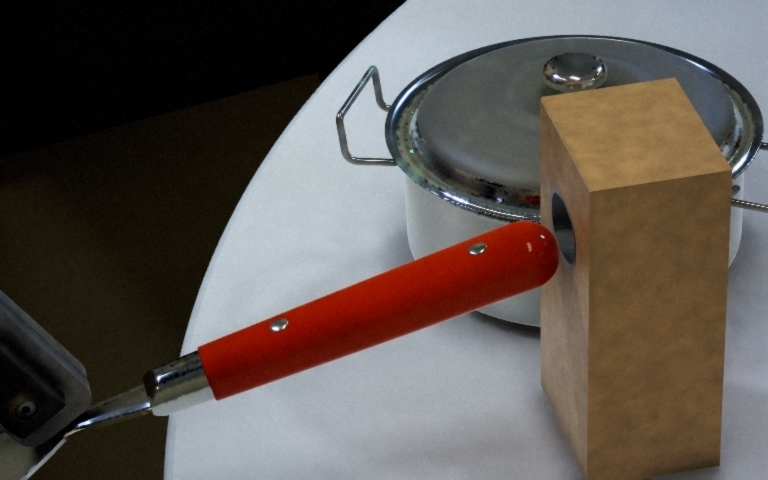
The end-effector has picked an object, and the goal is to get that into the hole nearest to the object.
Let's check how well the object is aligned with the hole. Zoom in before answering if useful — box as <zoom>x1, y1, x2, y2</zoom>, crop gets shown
<zoom>270, 30, 630, 390</zoom>
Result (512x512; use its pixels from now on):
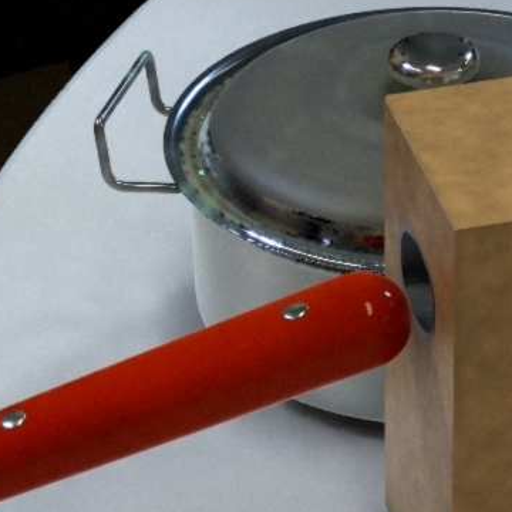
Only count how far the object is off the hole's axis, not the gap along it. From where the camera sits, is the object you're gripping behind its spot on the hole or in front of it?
Behind
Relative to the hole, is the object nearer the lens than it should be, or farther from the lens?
Farther
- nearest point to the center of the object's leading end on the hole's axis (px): x=408, y=283
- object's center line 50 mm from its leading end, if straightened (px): x=113, y=348
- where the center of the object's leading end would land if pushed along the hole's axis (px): x=416, y=301
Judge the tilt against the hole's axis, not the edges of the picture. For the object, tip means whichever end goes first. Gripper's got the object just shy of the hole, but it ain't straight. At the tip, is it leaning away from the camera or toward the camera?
Toward
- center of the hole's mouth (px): x=416, y=281
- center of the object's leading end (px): x=408, y=302
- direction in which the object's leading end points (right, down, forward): [0.93, -0.35, 0.03]
